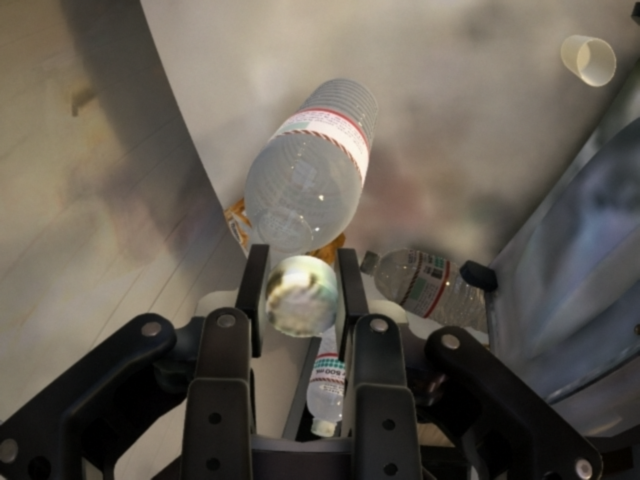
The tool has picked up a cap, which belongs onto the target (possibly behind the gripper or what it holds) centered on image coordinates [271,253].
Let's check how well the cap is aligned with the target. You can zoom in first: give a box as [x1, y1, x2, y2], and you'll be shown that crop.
[190, 180, 410, 400]
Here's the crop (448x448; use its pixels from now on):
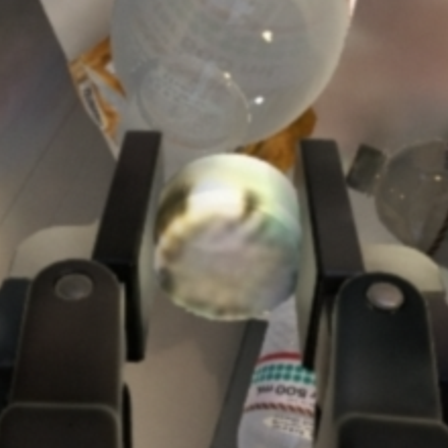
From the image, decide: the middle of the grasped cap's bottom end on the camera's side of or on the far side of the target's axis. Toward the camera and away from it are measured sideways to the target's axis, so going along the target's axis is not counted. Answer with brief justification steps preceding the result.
Leading end at (229, 219), target at (166, 148)
Gap along the axis ≈ 19.9 mm
Pushed straight on, it lands at (255, 145)
Its miss has a component of 37.8 px towards the camera
Scale that way ≈ 3.18 px/mm
Offset = 37.8 / 3.18 = 11.9 mm
Final answer: camera's side
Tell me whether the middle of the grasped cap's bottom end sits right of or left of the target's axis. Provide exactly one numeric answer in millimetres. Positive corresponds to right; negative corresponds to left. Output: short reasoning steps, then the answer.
Leading end at (229, 219), target at (166, 148)
Gap along the axis ≈ 19.9 mm
Pushed straight on, it lands at (255, 145)
Its miss has a component of 80.6 px right
Scale that way ≈ 4.78 px/mm
Offset = 80.6 / 4.78 = 16.9 mm
Final answer: +16.9
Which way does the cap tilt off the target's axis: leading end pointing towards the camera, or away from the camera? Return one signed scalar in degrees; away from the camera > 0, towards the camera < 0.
+23
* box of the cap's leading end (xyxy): [155, 154, 302, 278]
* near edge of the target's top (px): (179, 112)
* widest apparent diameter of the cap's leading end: 147 px
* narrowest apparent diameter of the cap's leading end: 124 px
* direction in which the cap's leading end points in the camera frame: [-0.03, -0.40, 0.91]
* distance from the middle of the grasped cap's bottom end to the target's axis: 20.6 mm
